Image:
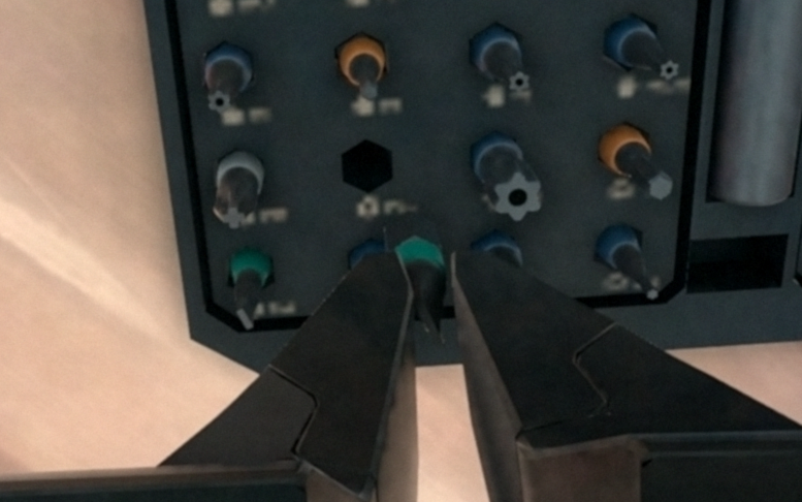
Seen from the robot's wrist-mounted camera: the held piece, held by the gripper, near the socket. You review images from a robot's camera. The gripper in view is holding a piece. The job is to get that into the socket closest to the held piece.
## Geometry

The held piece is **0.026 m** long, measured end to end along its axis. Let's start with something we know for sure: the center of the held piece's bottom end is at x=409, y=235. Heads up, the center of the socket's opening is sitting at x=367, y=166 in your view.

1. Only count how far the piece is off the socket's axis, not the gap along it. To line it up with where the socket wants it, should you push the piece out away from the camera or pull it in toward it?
Pull in
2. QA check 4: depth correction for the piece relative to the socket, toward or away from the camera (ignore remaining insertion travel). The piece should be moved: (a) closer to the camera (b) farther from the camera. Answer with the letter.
a
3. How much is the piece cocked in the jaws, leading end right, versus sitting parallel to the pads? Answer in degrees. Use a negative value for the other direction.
-1
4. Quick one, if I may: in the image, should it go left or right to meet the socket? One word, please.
left
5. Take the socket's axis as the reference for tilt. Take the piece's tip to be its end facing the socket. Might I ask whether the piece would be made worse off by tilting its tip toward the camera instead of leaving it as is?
No
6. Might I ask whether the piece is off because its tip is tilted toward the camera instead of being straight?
No
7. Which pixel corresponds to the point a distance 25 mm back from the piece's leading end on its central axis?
x=429, y=322
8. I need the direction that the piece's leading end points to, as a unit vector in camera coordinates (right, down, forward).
[0.00, -0.33, 0.95]
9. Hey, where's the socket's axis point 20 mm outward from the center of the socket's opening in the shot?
x=377, y=224
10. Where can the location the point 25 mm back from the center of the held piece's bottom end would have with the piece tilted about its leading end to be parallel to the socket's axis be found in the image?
x=434, y=336
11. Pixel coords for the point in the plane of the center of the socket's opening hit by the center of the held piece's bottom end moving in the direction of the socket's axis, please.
x=399, y=195
